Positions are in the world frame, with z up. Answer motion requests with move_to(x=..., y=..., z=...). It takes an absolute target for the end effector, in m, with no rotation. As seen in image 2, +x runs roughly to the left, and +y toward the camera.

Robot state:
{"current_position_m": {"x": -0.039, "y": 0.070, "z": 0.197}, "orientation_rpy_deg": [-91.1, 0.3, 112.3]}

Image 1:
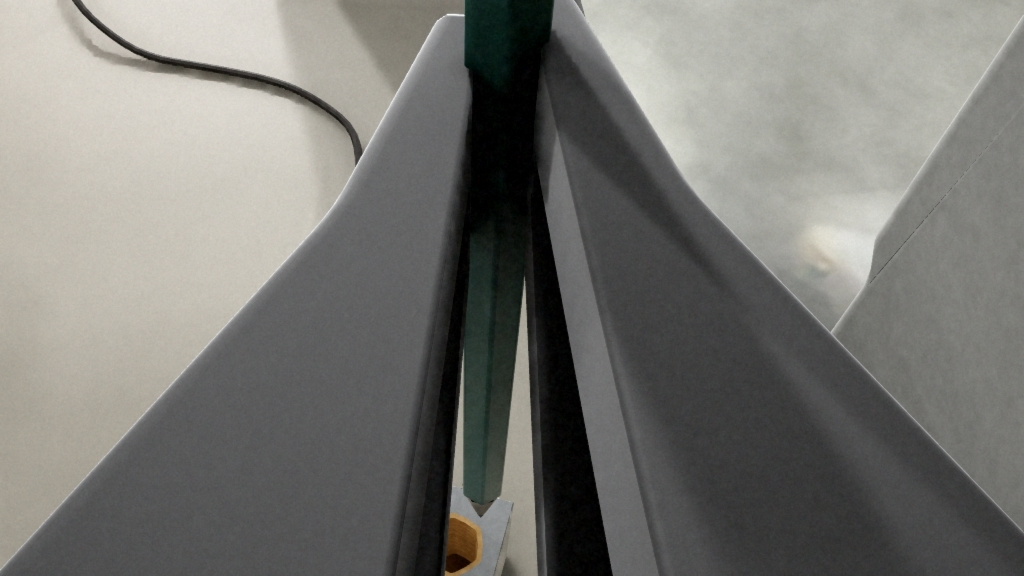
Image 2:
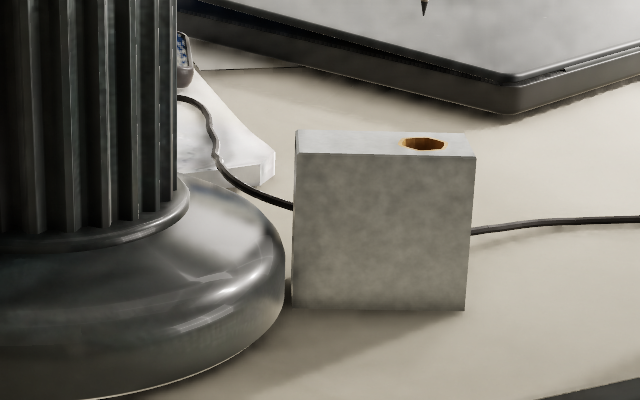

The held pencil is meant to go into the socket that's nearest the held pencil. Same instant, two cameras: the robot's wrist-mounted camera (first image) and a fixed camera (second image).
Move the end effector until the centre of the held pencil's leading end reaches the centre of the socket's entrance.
move_to(x=-0.041, y=0.063, z=0.159)

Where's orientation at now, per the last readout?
[-91.1, 0.3, 112.3]
